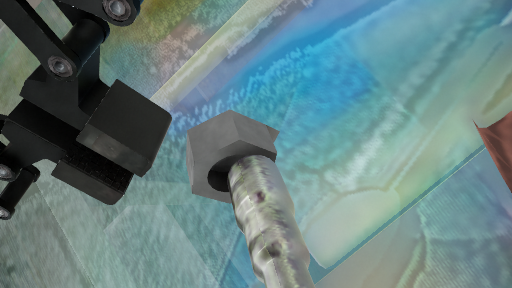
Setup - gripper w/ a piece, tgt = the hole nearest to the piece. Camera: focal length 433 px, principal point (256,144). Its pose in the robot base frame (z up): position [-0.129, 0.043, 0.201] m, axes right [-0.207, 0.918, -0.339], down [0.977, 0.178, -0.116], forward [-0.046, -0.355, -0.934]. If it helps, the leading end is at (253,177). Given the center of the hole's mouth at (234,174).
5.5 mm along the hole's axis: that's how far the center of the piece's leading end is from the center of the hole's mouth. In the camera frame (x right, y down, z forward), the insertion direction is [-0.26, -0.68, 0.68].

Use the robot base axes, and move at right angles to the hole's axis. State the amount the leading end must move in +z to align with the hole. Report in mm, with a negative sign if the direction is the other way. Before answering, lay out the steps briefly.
Move right ≈ -7.6 mm, along [-0.50, 0.80, -0.33]
Move away from the camera ≈ 0.1 mm, along [0.58, 0.02, -0.82]
z: -7.6 × -0.33 + 0.1 × -0.82 = 2.4 mm
Final answer: 2.4
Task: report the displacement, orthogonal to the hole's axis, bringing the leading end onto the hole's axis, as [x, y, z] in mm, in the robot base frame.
[3.8, -6.1, 2.5]
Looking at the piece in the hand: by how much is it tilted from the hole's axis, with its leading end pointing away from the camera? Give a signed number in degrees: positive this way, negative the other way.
18
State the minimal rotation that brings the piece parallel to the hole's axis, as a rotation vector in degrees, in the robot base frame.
[-10, 14, -5]
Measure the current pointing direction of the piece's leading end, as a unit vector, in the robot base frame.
[-0.44, -0.55, -0.71]
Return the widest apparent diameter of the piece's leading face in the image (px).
53
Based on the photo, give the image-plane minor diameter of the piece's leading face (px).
44
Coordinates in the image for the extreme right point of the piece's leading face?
(278,169)
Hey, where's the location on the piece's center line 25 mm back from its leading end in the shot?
(263,209)
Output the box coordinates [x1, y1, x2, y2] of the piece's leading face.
[227, 154, 279, 199]
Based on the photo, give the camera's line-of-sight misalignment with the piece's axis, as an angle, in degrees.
33
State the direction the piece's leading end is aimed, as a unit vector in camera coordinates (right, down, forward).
[-0.17, -0.45, 0.88]
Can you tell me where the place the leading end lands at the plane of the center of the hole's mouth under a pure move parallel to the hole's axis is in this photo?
(250,168)
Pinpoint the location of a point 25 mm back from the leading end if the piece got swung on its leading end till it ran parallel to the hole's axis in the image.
(268,222)
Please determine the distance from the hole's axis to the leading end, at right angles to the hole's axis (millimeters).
7.6
